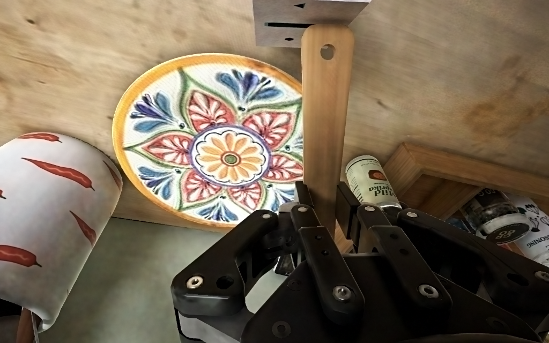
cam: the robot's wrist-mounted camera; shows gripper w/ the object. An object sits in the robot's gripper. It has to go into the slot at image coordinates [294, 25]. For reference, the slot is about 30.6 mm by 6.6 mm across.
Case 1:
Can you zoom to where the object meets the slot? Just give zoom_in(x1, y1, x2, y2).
zoom_in(230, 0, 460, 230)
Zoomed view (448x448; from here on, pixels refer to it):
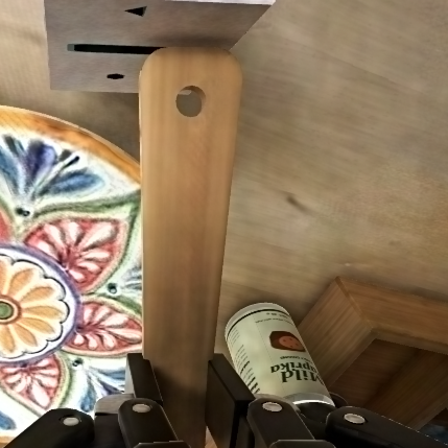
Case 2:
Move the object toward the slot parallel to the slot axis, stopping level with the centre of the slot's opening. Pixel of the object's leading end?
[192, 41]
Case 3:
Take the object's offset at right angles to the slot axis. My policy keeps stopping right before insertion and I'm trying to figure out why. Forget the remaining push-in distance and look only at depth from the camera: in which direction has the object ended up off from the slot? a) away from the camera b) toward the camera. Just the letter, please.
b
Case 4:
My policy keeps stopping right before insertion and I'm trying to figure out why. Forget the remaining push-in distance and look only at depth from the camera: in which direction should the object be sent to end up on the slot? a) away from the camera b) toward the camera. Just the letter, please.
a
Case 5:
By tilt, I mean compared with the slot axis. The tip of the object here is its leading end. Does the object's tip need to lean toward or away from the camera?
It needs to lean away from the camera.
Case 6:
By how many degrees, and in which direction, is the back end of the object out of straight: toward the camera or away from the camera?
2.8°, away from the camera
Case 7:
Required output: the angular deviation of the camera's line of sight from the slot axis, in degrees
72.1
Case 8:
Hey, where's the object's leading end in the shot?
[191, 49]
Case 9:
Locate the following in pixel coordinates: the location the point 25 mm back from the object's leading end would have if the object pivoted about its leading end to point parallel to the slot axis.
[186, 141]
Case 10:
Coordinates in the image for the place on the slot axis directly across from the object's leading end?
[124, 57]
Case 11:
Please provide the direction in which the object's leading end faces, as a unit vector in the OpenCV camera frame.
[0.01, -0.97, -0.25]
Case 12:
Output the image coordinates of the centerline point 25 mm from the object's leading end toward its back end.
[186, 141]
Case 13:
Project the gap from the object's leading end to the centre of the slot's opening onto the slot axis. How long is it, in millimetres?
2.1 mm
